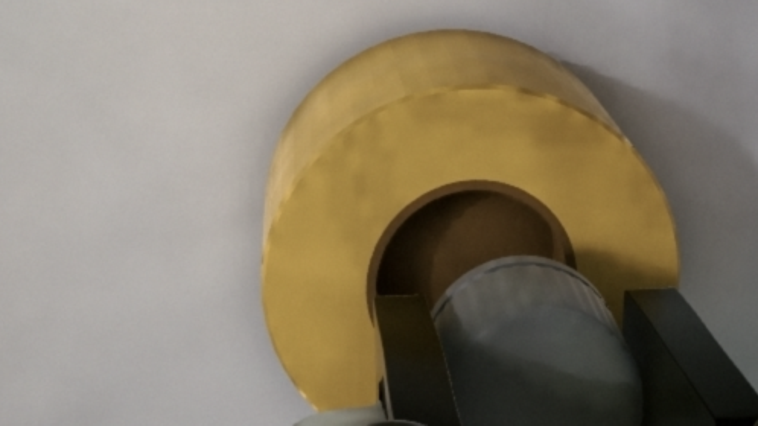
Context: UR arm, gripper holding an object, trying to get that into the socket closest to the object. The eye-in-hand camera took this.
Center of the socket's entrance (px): [471, 286]
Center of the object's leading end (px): [518, 356]
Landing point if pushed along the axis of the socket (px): [500, 305]
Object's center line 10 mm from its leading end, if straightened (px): [531, 394]

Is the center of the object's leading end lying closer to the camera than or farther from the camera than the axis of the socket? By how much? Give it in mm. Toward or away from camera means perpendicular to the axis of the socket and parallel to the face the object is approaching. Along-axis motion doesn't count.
4.4 mm farther

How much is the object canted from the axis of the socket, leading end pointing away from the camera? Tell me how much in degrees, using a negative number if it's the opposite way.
4

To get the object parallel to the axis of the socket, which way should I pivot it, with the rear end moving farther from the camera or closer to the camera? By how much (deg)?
4 deg farther
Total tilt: 4 deg
